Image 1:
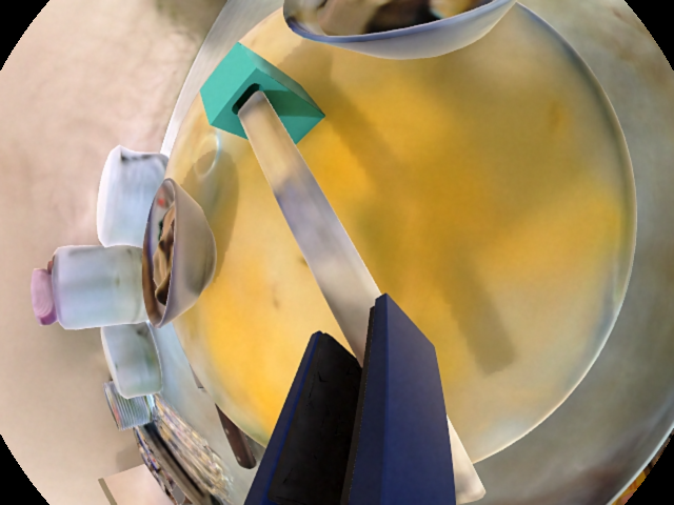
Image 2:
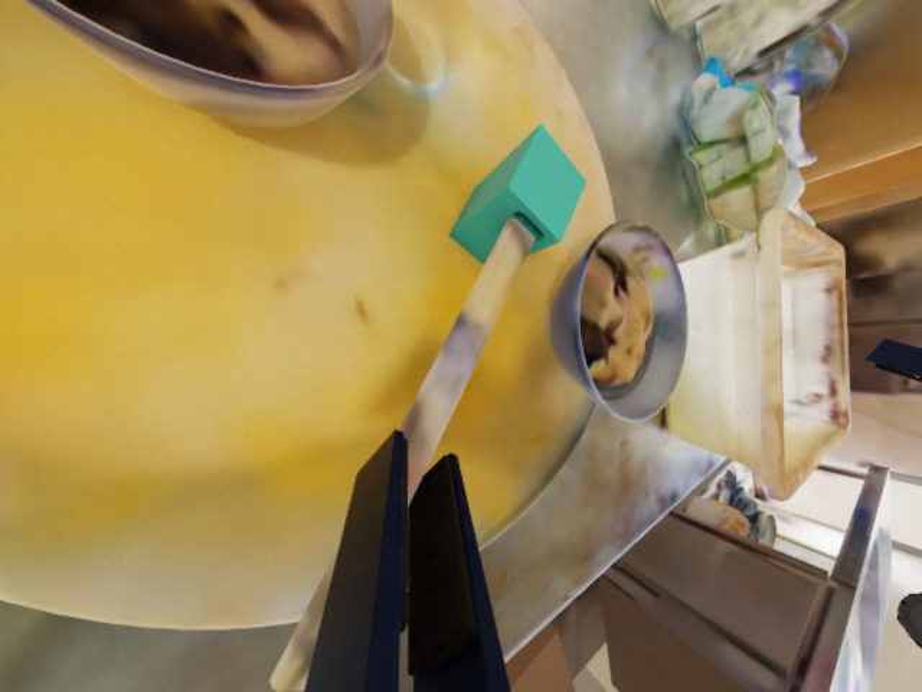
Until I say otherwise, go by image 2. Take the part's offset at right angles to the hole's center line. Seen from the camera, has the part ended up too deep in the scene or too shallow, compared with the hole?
Too deep

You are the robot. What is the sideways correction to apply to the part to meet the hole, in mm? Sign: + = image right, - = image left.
+2 mm

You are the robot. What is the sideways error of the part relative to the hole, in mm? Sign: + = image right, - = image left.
-2 mm
